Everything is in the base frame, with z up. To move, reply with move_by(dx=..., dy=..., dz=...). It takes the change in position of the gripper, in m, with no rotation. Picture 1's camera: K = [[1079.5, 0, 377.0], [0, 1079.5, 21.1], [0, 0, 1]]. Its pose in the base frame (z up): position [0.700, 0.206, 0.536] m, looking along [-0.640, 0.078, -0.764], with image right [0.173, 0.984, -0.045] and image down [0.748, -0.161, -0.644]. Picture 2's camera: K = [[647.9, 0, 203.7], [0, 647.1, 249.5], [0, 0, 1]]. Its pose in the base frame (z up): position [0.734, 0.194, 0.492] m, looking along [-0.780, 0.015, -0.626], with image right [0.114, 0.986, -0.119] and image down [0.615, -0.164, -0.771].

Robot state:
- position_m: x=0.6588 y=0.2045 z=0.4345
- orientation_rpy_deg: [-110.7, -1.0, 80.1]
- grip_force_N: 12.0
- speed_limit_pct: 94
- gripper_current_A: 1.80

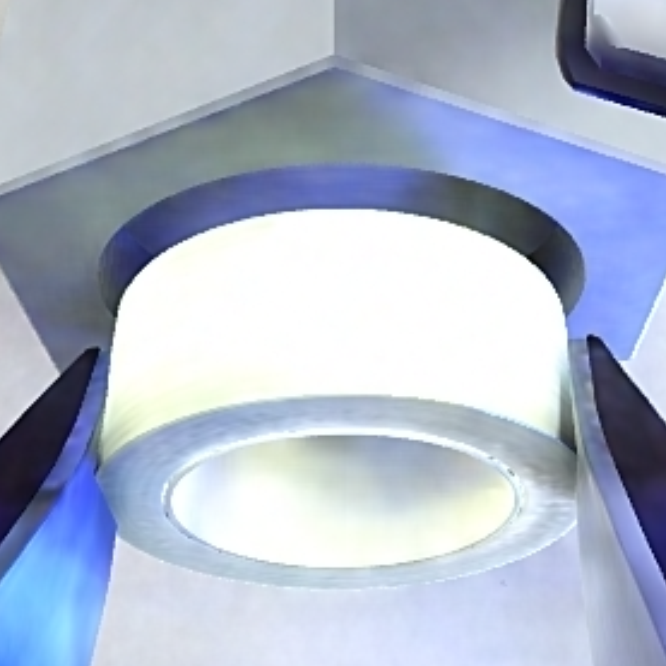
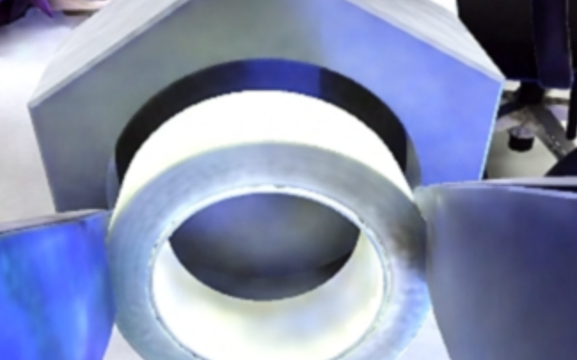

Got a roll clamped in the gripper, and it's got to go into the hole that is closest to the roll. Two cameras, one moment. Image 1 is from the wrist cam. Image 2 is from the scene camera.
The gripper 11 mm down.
move_by(dx=0.0000, dy=0.0000, dz=-0.0110)
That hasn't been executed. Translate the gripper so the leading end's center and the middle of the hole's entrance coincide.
move_by(dx=-0.0041, dy=0.0008, dz=0.0007)
